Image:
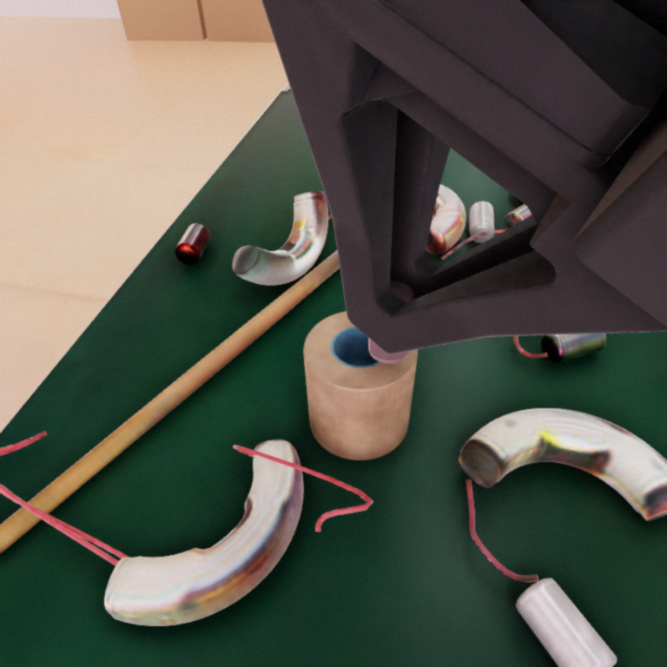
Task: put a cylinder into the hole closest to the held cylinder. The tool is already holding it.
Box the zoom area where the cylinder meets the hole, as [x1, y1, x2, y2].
[280, 240, 480, 440]
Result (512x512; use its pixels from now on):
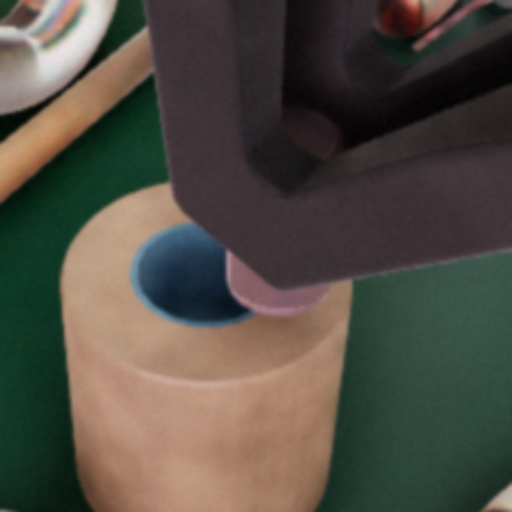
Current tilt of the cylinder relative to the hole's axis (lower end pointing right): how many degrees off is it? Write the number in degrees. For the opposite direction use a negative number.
1
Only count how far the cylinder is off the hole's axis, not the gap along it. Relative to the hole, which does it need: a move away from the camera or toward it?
away
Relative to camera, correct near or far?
Far
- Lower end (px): (279, 283)
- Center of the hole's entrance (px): (205, 272)
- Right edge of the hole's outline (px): (275, 275)
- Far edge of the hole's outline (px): (209, 225)
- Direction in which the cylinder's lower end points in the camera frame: [0.04, 0.74, 0.67]
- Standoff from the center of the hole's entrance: 0.0044 m
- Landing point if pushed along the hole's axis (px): (277, 313)
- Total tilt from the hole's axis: 2°
